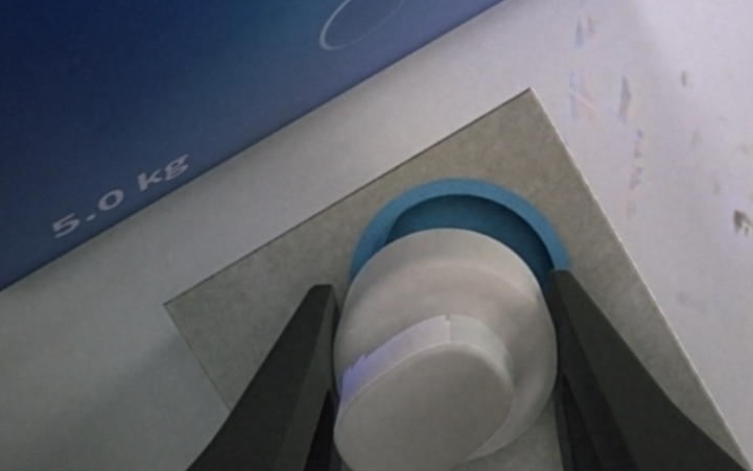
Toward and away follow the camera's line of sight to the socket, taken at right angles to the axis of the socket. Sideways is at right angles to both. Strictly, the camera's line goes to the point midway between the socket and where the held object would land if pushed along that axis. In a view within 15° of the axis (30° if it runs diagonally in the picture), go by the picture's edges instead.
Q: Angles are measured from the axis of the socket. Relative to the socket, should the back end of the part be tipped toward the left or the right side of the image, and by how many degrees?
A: Toward the left side, 11 degrees
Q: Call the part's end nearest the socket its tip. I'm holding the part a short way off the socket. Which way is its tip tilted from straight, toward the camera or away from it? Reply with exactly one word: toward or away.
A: toward
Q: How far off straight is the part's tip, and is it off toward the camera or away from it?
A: 4°, toward the camera
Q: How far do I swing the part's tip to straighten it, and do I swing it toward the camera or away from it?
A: 4°, away from the camera
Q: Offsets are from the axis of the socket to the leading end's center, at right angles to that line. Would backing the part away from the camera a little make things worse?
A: Yes
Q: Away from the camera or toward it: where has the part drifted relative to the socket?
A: Away from it
